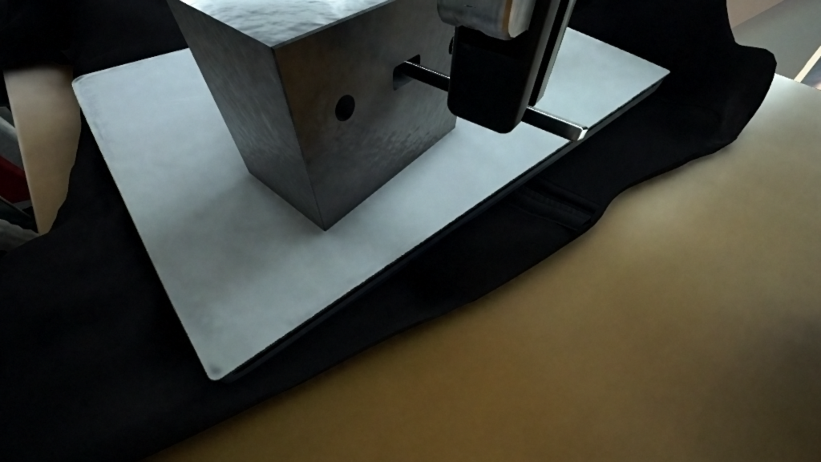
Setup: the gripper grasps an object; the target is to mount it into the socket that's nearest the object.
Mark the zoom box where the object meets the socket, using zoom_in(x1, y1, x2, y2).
zoom_in(370, 20, 470, 120)
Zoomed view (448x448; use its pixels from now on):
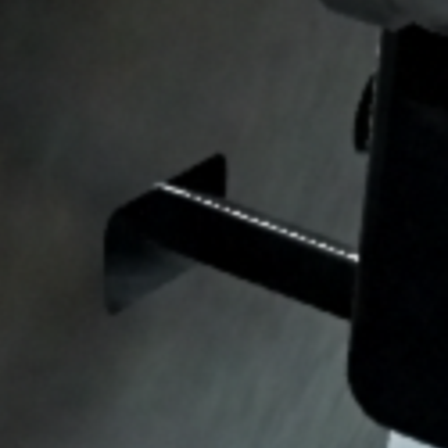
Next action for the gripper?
Swing the object's tail end 2° toward the bottom of the picture, pivoting on its leading end. Turn it 26° anticlockwise, as seen from its tail end. Move the object 2.2 mm further from the camera. Then push it straight in.
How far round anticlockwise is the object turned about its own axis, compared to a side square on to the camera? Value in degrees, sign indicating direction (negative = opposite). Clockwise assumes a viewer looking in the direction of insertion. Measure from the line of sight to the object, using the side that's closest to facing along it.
5
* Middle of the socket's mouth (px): [166, 233]
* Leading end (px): [178, 216]
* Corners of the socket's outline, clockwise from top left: [103, 216], [229, 146], [222, 249], [104, 321]
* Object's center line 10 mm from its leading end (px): [286, 258]
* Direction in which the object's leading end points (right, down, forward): [-0.78, -0.49, 0.39]
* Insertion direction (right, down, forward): [-0.78, -0.52, 0.36]
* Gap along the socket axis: 1.9 mm
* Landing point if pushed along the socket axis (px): [158, 207]
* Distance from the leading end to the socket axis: 2.6 mm
